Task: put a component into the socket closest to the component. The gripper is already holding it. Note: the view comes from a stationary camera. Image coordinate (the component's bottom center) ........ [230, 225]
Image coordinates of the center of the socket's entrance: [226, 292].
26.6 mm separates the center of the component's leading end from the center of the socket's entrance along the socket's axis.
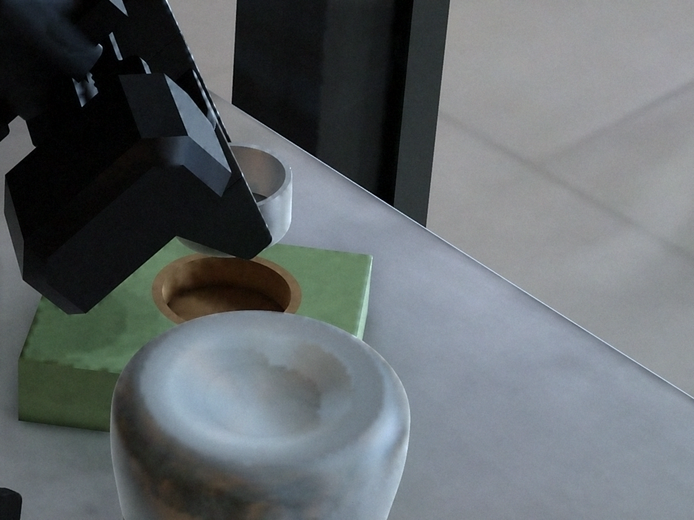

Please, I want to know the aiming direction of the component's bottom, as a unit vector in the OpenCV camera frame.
[0.02, 0.80, 0.60]
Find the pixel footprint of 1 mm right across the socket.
3.1
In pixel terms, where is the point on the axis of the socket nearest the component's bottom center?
[230, 224]
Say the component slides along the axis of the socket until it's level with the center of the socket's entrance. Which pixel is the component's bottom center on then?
[227, 292]
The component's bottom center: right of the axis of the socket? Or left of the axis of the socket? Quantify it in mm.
0 mm
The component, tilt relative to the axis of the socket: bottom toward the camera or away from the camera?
away
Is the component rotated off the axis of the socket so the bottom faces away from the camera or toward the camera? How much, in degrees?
away, 2 degrees
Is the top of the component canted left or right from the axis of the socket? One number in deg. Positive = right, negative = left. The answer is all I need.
-5
